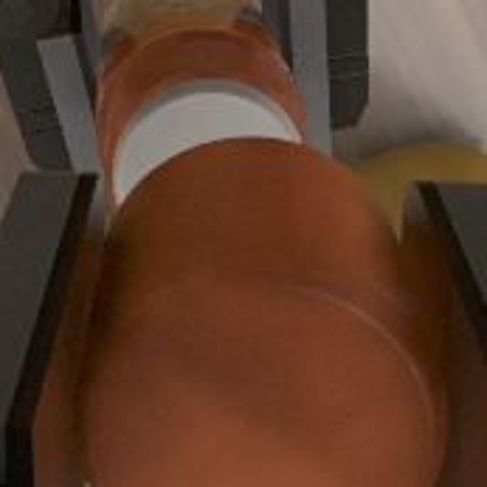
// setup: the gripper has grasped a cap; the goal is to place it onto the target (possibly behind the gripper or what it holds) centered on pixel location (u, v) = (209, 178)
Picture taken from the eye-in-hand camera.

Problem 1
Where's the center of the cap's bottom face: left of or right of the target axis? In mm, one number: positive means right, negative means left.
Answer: 2.2
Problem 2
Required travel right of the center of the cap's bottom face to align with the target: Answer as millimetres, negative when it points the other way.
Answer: -2.2
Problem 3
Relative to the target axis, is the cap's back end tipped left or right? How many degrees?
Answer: Left, 4°
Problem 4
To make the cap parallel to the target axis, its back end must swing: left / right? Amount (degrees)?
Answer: Right, 4°
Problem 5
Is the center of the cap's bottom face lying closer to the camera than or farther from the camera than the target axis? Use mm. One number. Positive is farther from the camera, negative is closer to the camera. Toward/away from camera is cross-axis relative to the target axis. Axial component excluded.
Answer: -1.3
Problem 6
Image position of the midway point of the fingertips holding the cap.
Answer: x=254, y=311
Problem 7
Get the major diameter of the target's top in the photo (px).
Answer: 195 px
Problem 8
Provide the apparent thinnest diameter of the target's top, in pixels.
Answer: 180 px
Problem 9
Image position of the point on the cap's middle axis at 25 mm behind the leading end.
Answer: x=260, y=442
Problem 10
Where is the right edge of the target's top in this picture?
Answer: x=306, y=159
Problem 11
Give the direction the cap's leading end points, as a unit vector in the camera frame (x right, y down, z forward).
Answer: [0.04, -0.29, 0.96]
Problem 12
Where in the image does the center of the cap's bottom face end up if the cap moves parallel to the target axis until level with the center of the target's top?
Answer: x=225, y=164
